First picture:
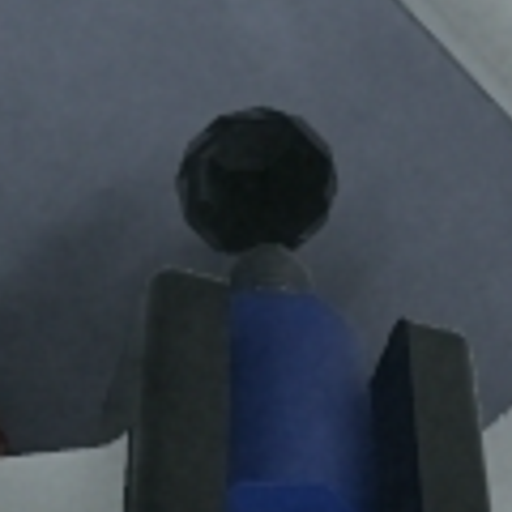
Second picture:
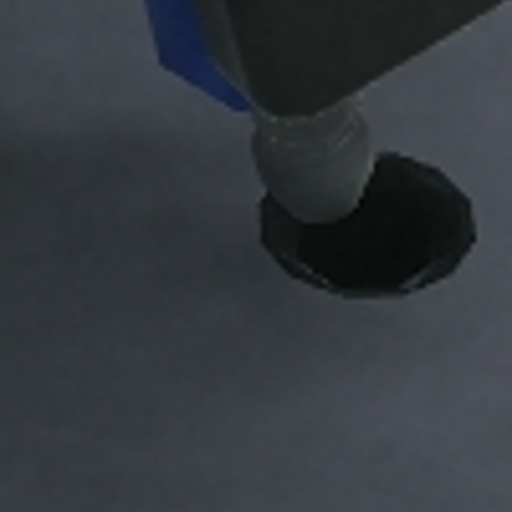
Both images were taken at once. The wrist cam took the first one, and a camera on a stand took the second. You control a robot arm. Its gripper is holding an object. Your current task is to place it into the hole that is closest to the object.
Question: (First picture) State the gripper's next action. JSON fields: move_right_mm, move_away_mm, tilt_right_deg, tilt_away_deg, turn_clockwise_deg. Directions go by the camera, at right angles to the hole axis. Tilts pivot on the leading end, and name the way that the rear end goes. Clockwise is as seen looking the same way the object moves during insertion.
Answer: {"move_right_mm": 0.3, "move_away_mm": -5.8, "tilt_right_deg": 4, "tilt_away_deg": -11, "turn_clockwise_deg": 0}
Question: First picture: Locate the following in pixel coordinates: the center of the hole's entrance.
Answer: (257, 184)
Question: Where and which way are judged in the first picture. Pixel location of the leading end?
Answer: (268, 264)
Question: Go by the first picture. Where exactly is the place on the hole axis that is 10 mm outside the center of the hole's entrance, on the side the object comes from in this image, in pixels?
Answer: (263, 217)
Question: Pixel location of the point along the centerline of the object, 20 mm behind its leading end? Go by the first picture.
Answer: (271, 383)
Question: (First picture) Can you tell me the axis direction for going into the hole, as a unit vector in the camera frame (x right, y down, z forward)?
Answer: [-0.15, -0.27, 0.95]
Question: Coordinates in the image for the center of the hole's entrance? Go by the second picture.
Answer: (366, 222)
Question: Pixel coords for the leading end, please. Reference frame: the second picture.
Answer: (323, 197)
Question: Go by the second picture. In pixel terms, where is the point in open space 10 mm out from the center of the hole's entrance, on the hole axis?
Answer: (372, 115)
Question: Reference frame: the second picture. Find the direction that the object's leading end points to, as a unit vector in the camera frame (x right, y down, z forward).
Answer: [0.15, 0.65, 0.74]
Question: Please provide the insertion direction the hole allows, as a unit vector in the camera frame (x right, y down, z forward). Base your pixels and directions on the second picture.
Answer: [-0.01, 0.75, 0.67]
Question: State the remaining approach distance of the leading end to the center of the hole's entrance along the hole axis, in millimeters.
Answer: 6.7 mm
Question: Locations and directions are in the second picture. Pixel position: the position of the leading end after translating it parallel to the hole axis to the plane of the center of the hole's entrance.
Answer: (320, 268)
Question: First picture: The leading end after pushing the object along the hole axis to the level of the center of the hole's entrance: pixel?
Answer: (264, 241)
